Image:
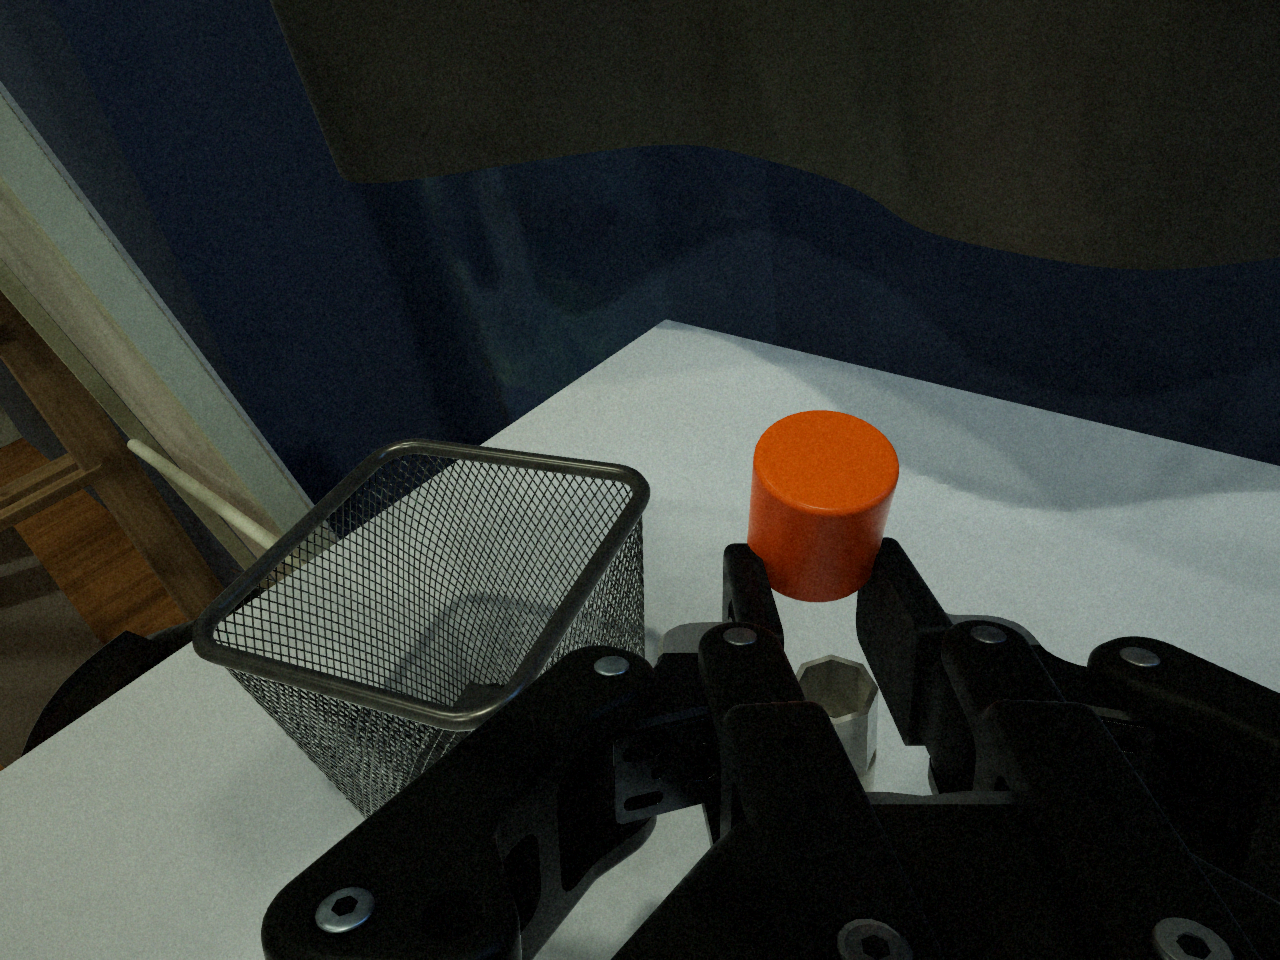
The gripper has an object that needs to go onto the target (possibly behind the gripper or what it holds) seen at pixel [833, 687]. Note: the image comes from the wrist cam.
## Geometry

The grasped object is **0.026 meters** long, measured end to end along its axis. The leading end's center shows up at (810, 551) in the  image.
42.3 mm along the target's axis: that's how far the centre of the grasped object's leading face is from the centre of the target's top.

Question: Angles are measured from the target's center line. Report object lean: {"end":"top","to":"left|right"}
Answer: {"end":"top","to":"right"}
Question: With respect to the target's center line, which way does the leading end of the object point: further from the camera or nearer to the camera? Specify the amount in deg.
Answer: further, 10 deg
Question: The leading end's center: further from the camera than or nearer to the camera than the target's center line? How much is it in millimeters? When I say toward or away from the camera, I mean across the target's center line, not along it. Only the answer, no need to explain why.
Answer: nearer, 1.9 mm
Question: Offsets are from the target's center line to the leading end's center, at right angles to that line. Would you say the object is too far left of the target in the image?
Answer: Yes
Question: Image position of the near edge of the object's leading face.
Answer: (810, 605)
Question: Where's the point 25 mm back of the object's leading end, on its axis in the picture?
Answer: (825, 462)
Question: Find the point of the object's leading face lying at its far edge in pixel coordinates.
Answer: (811, 503)
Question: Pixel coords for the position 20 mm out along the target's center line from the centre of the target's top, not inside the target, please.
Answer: (832, 625)
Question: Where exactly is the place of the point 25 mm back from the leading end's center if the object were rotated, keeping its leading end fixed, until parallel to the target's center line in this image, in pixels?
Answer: (806, 445)
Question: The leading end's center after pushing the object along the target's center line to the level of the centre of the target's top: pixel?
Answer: (816, 694)
